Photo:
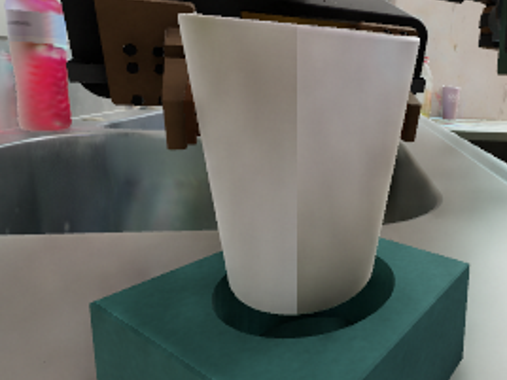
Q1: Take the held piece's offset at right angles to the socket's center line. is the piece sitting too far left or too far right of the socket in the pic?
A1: too far left

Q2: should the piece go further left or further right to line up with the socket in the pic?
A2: further right

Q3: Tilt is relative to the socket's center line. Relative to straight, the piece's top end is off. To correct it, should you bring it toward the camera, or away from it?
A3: away
